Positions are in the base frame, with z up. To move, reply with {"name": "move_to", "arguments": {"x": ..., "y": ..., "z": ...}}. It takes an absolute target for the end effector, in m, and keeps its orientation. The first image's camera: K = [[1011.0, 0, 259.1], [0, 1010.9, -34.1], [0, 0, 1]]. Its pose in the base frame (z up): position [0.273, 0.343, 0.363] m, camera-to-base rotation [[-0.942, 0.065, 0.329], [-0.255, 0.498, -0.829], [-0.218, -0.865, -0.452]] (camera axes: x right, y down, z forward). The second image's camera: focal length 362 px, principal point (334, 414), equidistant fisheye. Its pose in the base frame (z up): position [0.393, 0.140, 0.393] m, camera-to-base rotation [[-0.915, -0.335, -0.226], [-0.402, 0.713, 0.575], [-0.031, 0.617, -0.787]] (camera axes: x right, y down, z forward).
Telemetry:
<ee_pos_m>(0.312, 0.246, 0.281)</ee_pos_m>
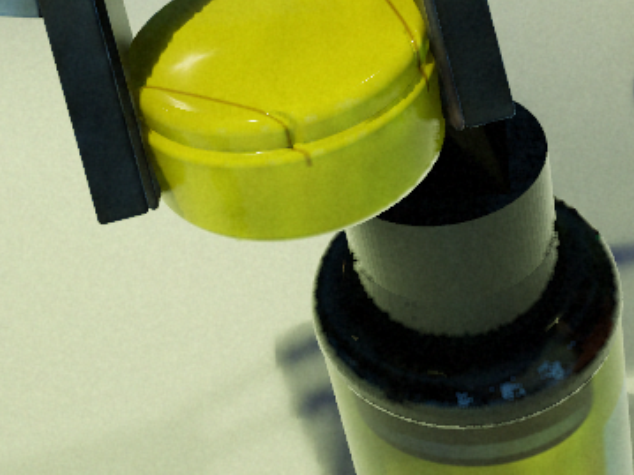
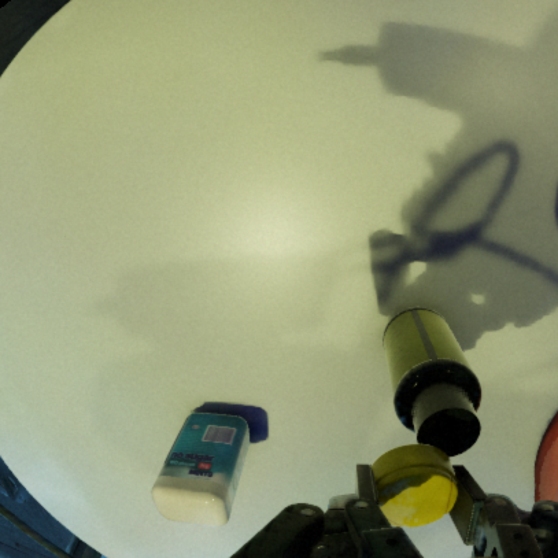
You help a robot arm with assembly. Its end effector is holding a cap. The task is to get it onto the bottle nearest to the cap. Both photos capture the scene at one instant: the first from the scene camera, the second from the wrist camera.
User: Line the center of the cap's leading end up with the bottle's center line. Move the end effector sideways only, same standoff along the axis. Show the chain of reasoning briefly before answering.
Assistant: Now at (0.312, 0.246, 0.281)
Move by (-0.014, -0.018, 0.000)
x: 0.312 - 0.014 = 0.298
y: 0.246 - 0.018 = 0.228
z: 0.281 + 0.000 = 0.281
So: {"name": "move_to", "arguments": {"x": 0.298, "y": 0.228, "z": 0.281}}
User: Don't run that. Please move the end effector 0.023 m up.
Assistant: {"name": "move_to", "arguments": {"x": 0.312, "y": 0.246, "z": 0.304}}
